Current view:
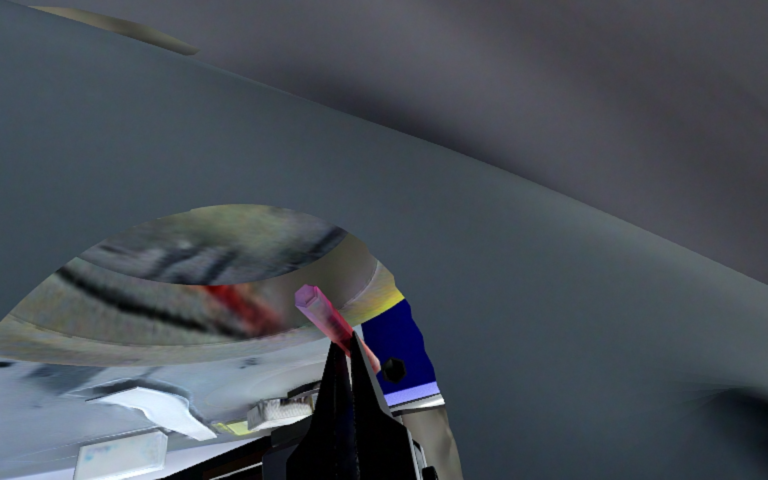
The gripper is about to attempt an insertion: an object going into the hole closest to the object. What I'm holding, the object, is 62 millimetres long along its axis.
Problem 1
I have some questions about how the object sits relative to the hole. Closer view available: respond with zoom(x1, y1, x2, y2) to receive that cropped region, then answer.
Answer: zoom(310, 310, 420, 420)
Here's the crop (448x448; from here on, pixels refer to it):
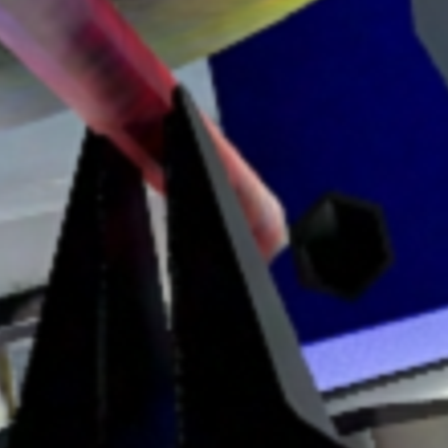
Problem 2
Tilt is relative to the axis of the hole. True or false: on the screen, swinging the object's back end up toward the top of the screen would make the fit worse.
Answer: True
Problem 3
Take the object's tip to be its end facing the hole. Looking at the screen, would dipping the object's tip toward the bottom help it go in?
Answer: No
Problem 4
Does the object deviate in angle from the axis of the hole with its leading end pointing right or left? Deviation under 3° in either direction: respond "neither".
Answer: right
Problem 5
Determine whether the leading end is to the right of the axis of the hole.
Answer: no
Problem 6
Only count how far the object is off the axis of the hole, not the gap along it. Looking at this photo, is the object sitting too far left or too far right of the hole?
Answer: It's sitting too far left.
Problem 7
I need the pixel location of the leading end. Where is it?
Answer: (257, 235)
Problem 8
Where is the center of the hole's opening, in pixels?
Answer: (340, 245)
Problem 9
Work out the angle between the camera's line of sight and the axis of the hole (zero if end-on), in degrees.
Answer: 10
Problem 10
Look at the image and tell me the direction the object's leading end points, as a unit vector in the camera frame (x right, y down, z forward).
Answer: [0.25, 0.58, 0.77]
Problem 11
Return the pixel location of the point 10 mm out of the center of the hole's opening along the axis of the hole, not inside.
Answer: (333, 226)
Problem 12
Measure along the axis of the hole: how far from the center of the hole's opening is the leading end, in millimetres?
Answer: Unclear when looking along the axis: probably 0 to 8 mm. A look from the side would settle it.
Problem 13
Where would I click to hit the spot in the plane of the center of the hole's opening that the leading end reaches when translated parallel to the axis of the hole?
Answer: (264, 246)
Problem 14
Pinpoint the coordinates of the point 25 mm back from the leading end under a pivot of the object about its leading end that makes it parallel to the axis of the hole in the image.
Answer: (219, 178)
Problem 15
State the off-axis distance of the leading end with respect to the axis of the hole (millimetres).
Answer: 7.6
